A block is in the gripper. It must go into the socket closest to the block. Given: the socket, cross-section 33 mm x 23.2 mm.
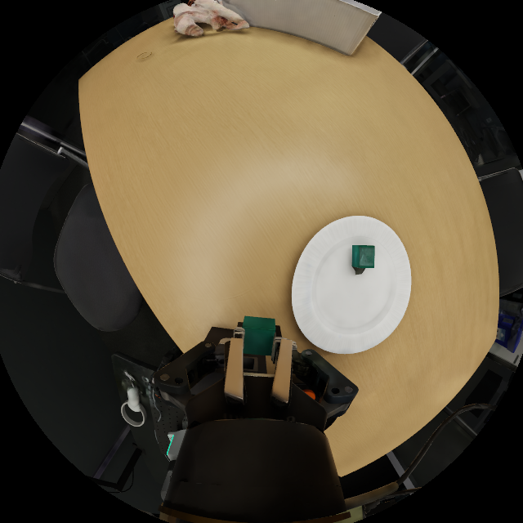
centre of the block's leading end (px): [256, 348]
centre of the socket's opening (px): [239, 362]
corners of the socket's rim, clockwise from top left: [227, 355], [254, 358], [254, 369], [224, 366]
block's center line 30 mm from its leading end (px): [258, 325]
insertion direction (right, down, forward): [-0.11, 0.99, 0.07]
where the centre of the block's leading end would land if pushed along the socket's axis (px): [254, 365]
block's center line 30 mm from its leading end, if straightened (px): [259, 323]
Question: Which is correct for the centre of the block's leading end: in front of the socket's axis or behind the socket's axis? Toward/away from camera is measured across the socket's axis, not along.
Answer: in front
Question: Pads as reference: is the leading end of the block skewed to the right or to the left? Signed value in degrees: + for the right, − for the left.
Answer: 0.6
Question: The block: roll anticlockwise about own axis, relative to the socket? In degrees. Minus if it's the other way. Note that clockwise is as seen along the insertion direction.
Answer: -2.3
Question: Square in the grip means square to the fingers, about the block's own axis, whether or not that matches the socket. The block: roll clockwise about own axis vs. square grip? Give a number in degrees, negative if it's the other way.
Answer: 2.1
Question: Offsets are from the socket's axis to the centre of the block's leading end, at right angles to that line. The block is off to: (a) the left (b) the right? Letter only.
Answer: b
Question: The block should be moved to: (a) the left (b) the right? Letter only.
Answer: a
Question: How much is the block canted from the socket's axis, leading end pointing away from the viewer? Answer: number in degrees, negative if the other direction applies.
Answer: 9.6
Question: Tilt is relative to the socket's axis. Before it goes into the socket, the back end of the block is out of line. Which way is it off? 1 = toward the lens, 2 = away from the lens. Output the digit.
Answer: 1
